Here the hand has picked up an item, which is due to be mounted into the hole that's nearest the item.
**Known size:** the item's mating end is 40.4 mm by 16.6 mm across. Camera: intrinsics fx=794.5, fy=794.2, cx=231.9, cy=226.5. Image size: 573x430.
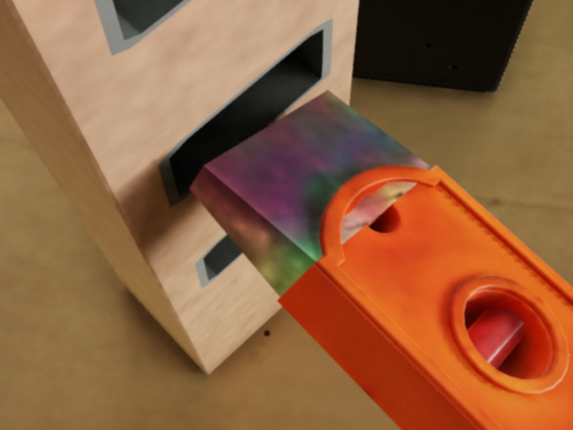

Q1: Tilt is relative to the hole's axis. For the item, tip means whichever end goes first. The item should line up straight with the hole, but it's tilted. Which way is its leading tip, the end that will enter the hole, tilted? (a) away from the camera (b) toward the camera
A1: b

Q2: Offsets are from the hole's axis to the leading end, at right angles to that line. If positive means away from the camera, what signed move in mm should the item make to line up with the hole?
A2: +2 mm

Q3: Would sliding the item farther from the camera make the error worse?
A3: No

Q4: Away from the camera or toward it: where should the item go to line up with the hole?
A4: Away from it

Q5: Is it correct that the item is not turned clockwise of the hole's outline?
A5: No

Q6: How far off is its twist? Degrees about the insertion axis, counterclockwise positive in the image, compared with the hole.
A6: -24.9

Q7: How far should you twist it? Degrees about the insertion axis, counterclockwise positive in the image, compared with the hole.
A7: +24.9

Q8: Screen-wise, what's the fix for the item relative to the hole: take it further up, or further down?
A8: Take it further up on the screen.

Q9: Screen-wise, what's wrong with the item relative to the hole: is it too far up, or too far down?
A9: It's too far down on the screen.

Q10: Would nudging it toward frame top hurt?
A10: No

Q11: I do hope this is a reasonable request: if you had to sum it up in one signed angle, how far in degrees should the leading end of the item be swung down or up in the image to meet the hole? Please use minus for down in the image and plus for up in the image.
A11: -1.7°

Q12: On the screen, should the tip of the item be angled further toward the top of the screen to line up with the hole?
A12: No

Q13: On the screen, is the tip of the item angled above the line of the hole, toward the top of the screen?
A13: Yes
